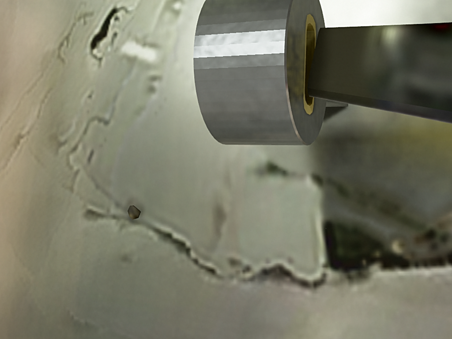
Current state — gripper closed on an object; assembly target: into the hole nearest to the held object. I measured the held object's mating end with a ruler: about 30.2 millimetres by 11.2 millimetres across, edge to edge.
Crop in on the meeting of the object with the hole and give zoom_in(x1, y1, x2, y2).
zoom_in(232, 0, 452, 220)
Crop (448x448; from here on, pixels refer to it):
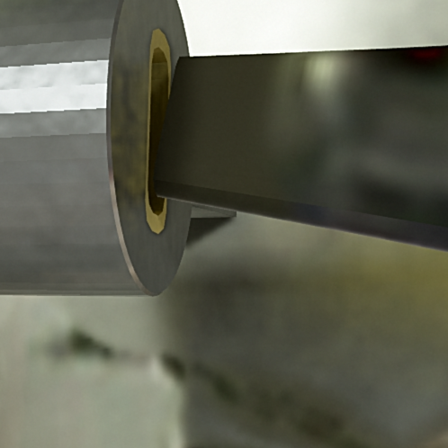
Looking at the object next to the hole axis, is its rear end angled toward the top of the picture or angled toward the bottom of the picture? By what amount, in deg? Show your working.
Leading end at (169, 126)
30 mm back along its center line: (331, 138)
If it were straight, that would be at (332, 119)
The difference has a component of 19.2 px toward the bottom of the picture
At about 5.59 px/mm, that's 19.2 / 5.59 = 3.4 mm
Its rear end leans asin(3.4 / 30) = 7° that way, so its leading end points toward the top of the picture
Answer: down, 7°
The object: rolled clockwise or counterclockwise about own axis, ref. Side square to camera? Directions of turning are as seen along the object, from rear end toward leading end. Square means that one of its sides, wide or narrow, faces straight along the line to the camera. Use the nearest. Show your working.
Across its leading end, its midline runs from (155, 194) to (183, 61)
Square to the camera, that would run from (162, 200) to (177, 51)
So it's rolled about 26° clockwise
Answer: clockwise
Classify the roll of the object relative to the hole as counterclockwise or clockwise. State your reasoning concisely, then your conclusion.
Across its leading end, its midline runs from (155, 194) to (183, 61)
Matched to the hole, that would run from (159, 199) to (180, 54)
So it's rolled about 16° clockwise
Answer: clockwise
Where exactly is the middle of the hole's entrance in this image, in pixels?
(158, 131)
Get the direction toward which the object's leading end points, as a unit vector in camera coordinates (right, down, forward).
[-0.92, -0.13, 0.36]
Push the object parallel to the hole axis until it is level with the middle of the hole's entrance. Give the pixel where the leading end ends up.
(158, 127)
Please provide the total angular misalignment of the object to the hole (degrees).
7°
